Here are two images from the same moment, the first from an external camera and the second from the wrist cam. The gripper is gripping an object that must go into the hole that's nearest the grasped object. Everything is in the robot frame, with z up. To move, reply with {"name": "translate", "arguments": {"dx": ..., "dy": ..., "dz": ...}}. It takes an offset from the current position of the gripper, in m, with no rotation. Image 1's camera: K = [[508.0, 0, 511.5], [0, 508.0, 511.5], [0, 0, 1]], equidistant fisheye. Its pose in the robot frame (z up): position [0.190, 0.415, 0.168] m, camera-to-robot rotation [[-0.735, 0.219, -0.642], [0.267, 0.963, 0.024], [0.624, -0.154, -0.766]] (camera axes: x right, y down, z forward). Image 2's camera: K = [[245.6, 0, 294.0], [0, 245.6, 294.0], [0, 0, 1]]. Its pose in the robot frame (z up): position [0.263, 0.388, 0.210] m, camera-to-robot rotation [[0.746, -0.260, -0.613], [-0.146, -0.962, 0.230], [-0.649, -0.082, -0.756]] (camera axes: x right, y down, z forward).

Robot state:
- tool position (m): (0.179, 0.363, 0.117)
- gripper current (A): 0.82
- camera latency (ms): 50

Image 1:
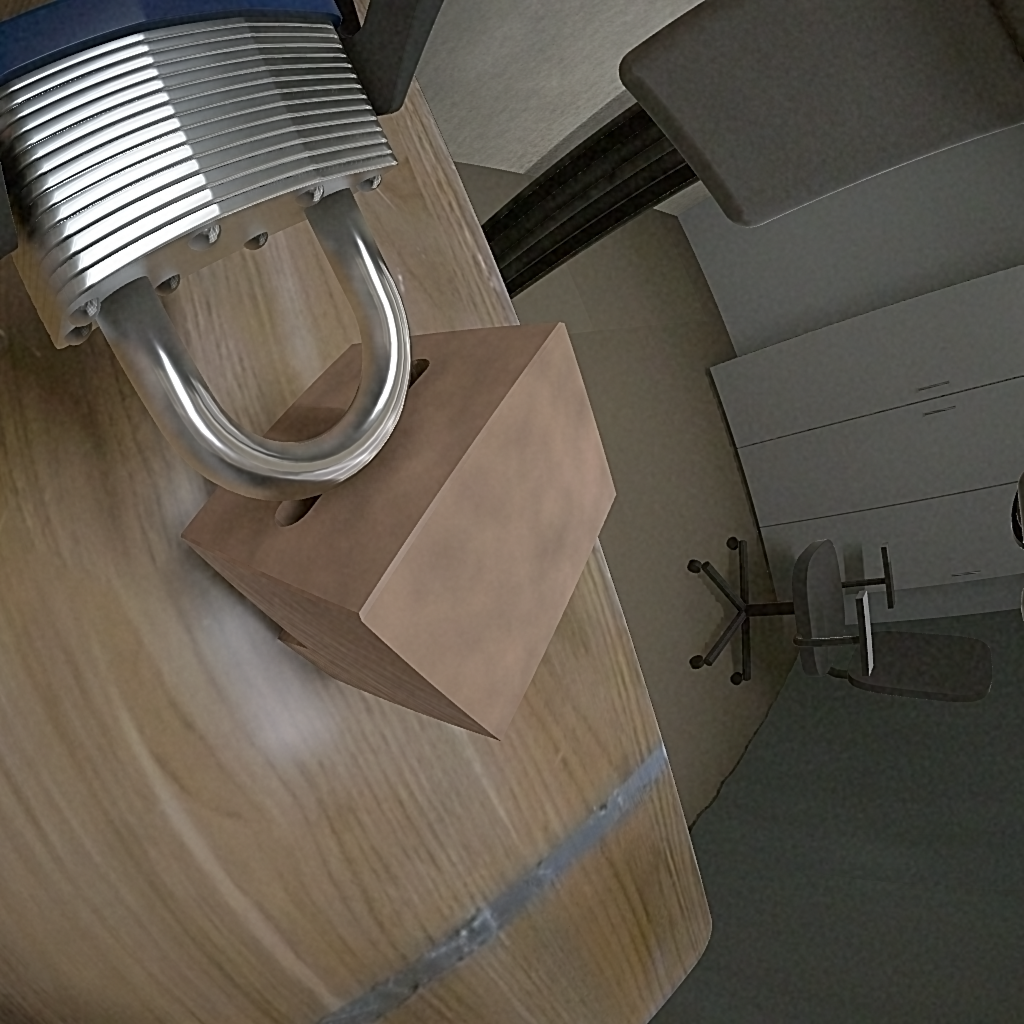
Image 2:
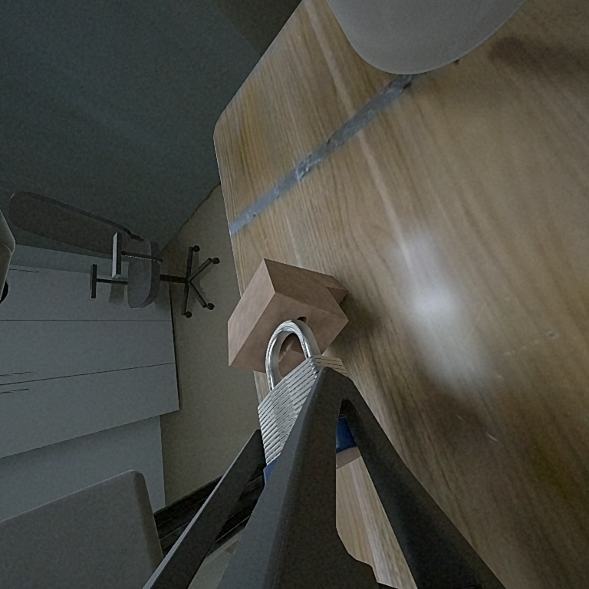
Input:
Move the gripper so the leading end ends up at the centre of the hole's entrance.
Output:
{"name": "translate", "arguments": {"dx": -0.006, "dy": -0.008, "dz": -0.012}}
